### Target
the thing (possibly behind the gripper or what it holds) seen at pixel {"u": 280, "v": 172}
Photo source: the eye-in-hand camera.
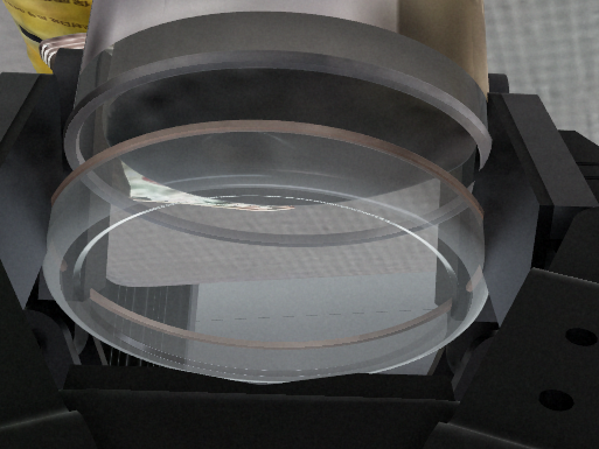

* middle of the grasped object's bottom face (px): x=269, y=248
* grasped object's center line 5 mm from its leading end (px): x=267, y=279
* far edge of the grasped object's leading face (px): x=265, y=343
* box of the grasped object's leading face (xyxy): [45, 118, 492, 343]
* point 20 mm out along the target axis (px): x=274, y=312
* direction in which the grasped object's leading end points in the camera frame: [0.02, -0.82, 0.58]
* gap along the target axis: 7.1 mm
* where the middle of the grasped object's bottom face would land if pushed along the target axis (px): x=271, y=202
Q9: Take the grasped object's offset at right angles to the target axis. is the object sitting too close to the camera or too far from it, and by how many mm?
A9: too far from the camera, 10.6 mm
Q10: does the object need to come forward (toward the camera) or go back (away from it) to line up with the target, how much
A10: forward, 10.6 mm
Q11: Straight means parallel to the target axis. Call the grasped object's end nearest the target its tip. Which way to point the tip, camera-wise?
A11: Toward the camera.
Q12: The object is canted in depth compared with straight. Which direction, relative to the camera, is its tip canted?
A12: Away from the camera
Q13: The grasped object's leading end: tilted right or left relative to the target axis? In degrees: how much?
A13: 0°
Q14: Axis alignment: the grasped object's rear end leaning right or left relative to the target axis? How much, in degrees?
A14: 0°
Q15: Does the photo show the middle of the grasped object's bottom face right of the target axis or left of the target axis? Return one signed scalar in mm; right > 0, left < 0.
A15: -1.1
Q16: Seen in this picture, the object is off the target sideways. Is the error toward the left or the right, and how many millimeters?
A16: Toward the left, 1.1 mm
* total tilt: 8°
